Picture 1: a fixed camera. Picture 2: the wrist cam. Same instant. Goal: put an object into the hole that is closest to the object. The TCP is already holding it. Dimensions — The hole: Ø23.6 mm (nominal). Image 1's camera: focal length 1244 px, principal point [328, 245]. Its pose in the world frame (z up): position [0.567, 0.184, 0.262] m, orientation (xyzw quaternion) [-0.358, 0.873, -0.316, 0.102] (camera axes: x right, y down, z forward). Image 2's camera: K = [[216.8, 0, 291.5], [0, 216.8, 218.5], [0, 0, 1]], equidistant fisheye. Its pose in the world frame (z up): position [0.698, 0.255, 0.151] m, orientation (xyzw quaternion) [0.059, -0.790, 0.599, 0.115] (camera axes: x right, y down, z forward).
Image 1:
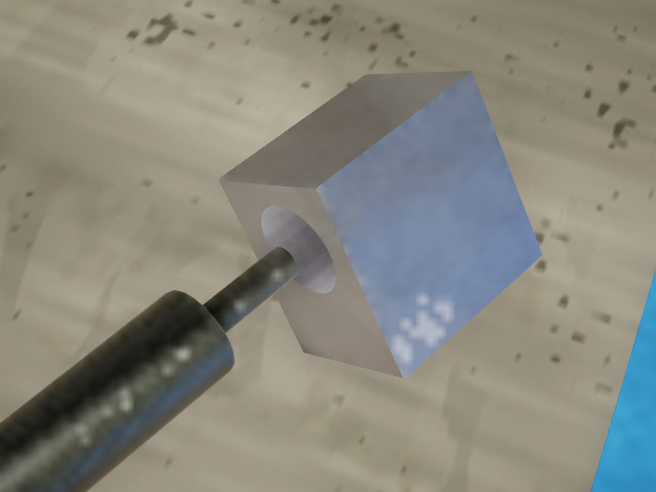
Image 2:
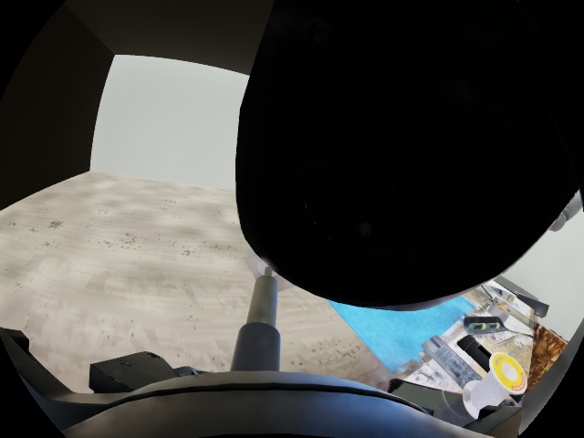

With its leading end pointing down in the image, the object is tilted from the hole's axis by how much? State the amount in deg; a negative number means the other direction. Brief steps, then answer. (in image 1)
Leading end at [287, 260]
50 mm back along its center line: [115, 398]
If it were straight, that would be at [116, 393]
The difference has a component of 4.0 px down in the image
At about 4.82 px/mm, that's 4.0 / 4.82 = 0.8 mm
Its tail end leans asin(0.8 / 50) = 1° that way, so its leading end points up in the image
So: -1
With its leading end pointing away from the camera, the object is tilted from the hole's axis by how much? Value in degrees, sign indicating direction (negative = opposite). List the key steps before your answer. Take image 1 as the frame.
If it were straight, the object would be seen about 63° from end-on
It's seen about 67° from end-on
Its tail end leans 67 - 63 = 4° away from the camera, so its leading end points toward the camera
So: -4
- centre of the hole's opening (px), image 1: [298, 250]
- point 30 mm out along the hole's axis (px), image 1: [200, 326]
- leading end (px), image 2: [268, 269]
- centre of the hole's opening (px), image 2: [268, 267]
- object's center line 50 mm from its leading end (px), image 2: [264, 300]
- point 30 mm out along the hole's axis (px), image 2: [267, 282]
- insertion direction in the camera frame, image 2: [-0.04, -0.28, 0.96]
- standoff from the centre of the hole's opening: 3.7 mm
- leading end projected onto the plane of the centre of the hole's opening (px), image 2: [269, 267]
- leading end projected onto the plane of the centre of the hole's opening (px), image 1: [298, 251]
